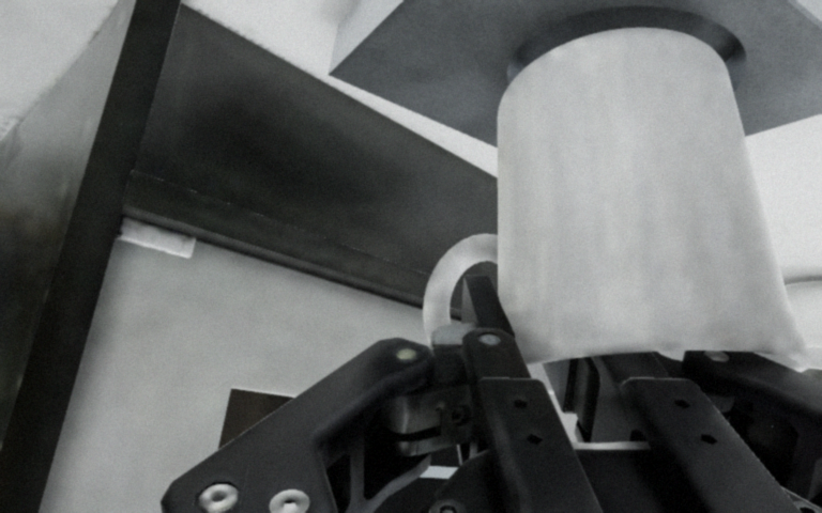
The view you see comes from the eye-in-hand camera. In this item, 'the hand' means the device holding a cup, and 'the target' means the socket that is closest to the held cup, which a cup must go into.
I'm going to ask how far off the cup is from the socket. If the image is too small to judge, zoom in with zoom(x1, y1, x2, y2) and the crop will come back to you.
zoom(340, 0, 820, 480)
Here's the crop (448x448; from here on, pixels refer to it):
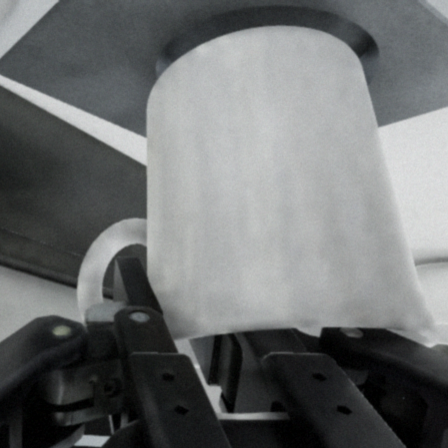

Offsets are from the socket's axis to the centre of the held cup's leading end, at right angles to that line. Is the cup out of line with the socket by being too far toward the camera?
Yes

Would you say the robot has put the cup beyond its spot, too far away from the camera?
No

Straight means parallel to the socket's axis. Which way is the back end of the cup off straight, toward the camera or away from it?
Toward the camera, by 4°.

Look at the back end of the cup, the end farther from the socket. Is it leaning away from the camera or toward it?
Toward it

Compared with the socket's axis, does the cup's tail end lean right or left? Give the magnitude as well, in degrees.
right, 10 deg

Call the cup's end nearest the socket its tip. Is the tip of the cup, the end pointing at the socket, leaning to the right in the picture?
No
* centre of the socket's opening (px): (260, 74)
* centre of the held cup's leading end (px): (247, 89)
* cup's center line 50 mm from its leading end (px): (266, 237)
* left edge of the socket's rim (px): (156, 75)
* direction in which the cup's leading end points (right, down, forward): [0.01, -0.94, 0.35]
